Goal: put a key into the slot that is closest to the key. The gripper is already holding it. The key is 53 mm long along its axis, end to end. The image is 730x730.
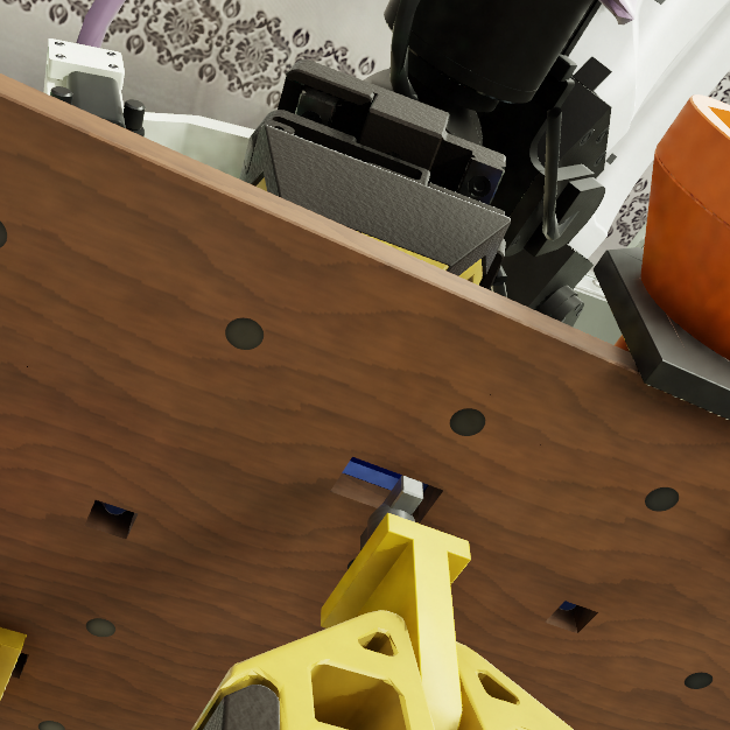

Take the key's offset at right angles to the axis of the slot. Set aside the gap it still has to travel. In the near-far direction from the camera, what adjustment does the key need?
Move it farther from the camera.
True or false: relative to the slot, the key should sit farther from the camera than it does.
True
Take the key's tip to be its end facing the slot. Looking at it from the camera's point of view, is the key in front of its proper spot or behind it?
front
